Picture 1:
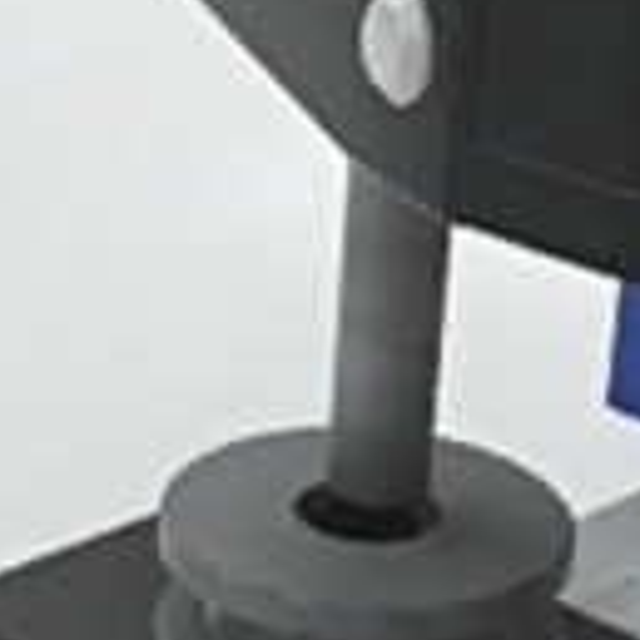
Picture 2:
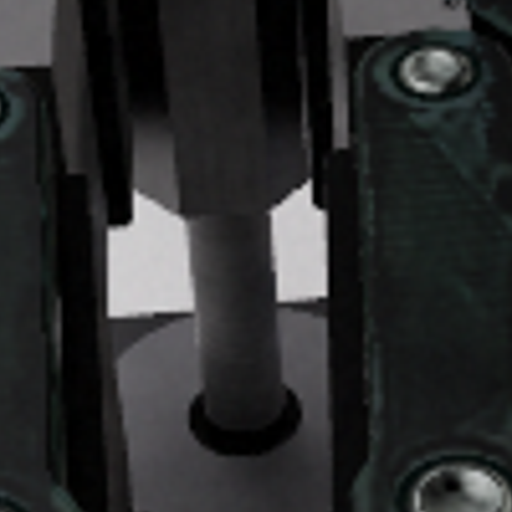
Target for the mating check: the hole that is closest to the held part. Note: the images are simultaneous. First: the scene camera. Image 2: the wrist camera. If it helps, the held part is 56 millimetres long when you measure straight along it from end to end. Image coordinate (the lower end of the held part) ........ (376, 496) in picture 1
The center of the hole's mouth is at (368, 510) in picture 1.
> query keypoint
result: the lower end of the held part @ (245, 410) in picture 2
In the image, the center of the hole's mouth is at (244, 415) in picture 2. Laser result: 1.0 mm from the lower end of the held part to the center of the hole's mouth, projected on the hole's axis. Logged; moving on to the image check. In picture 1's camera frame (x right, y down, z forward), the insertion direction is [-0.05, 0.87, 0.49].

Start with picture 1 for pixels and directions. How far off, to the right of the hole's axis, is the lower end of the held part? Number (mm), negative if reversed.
0.4
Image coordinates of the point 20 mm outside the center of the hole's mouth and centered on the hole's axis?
(391, 176)
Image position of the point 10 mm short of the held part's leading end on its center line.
(389, 333)
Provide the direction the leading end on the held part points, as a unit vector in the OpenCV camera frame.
[-0.06, 0.87, 0.49]
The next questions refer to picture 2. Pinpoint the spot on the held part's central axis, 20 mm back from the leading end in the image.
(227, 214)
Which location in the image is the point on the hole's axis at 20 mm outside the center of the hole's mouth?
(226, 219)
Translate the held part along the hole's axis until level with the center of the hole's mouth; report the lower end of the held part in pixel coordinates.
(246, 419)
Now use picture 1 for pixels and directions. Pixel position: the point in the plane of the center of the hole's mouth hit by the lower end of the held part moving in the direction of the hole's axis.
(375, 512)
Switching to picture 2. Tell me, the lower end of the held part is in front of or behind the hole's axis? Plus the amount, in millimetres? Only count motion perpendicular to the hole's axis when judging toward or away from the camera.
0.5 mm in front
